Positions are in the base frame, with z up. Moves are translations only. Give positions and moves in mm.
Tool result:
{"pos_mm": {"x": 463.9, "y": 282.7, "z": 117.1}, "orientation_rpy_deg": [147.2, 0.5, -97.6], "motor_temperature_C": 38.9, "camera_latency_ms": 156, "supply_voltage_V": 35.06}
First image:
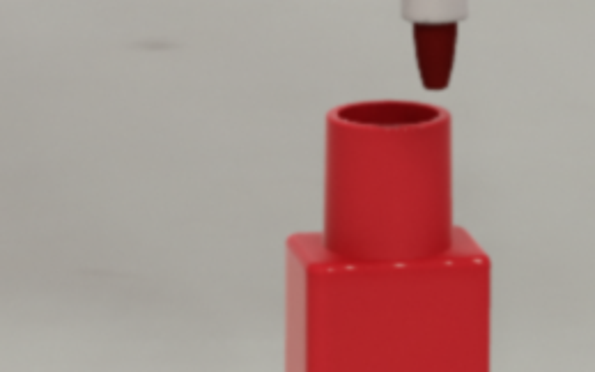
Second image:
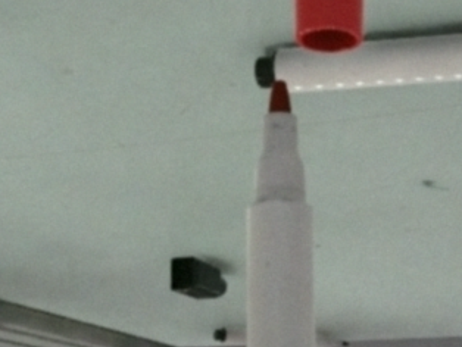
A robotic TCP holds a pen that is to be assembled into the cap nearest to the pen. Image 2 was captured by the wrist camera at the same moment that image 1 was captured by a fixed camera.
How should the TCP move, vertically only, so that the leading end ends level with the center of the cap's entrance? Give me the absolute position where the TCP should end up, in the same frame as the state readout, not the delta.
{"x": 463.9, "y": 282.7, "z": 113.4}

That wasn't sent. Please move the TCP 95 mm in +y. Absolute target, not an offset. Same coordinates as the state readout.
{"x": 463.9, "y": 377.7, "z": 117.1}
